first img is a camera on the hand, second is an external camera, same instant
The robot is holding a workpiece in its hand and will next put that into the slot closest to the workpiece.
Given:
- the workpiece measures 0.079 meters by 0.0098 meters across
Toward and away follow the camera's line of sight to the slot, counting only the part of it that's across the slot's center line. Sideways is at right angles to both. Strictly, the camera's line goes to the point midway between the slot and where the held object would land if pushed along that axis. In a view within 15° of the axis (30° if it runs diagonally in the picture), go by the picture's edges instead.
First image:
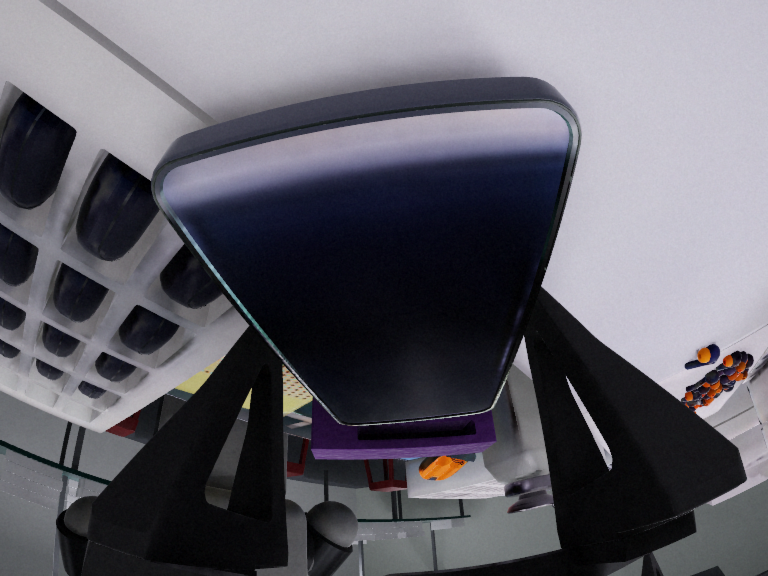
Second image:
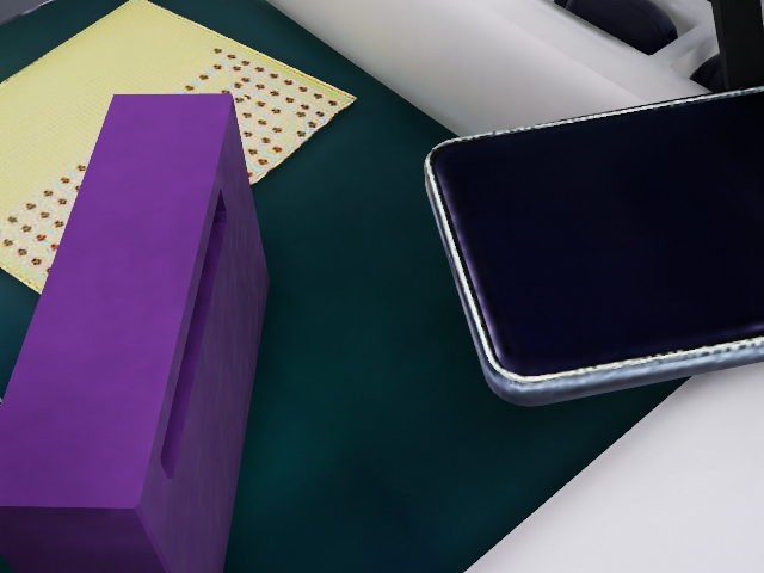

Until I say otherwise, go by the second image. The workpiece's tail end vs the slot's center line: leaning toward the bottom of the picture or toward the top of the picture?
up

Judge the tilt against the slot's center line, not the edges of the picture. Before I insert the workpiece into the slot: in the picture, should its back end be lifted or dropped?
Dropped

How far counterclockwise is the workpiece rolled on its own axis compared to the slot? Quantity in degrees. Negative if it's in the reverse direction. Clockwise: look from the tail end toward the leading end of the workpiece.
-0.2

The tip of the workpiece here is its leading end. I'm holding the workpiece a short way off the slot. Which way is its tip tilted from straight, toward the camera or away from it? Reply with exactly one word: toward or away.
toward

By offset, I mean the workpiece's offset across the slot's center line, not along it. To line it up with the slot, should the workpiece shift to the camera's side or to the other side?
the camera's side

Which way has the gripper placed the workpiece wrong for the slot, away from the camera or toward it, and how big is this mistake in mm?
Away from the camera, 2 mm.
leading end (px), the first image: [416, 412]
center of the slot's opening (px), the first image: [418, 430]
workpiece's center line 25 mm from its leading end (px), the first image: [412, 397]
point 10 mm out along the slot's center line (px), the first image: [420, 426]
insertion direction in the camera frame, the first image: [-0.08, 0.61, 0.79]
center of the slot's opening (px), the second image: [198, 322]
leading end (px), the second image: [452, 266]
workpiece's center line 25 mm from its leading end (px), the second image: [557, 247]
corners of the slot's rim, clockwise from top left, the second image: [220, 186], [227, 217], [171, 487], [159, 459]
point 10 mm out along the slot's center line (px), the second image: [240, 322]
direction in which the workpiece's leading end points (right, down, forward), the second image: [-0.98, 0.18, -0.06]
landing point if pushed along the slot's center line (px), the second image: [200, 266]
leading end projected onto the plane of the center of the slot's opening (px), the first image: [402, 441]
